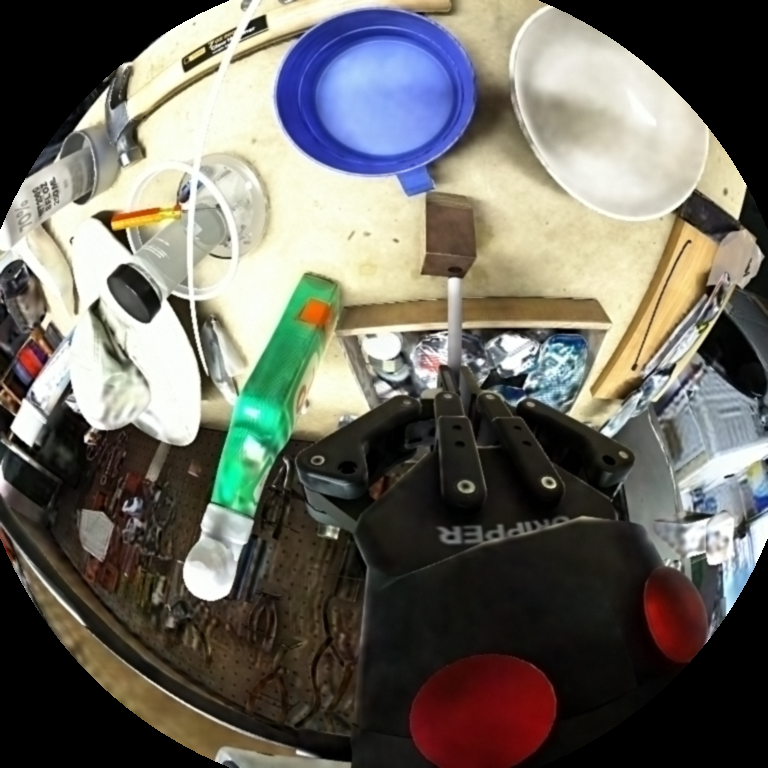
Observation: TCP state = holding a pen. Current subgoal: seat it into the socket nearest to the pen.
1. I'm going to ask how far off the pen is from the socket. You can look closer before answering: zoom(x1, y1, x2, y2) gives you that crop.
zoom(410, 240, 510, 340)
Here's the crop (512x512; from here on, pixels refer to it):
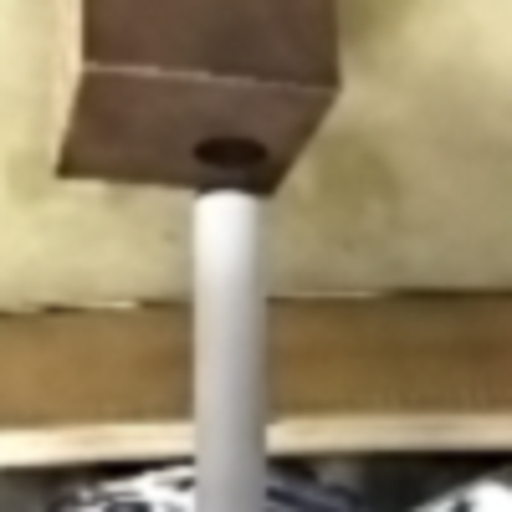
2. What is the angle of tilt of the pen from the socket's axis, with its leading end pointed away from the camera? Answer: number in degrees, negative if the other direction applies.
-2
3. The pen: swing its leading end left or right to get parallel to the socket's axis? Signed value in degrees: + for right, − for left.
0
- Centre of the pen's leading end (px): (227, 194)
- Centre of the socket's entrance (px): (230, 152)
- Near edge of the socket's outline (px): (230, 136)
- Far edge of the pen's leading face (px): (227, 206)
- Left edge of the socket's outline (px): (193, 152)
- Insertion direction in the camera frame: [0.05, -1.00, 0.02]
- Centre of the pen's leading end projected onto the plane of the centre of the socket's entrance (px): (226, 139)
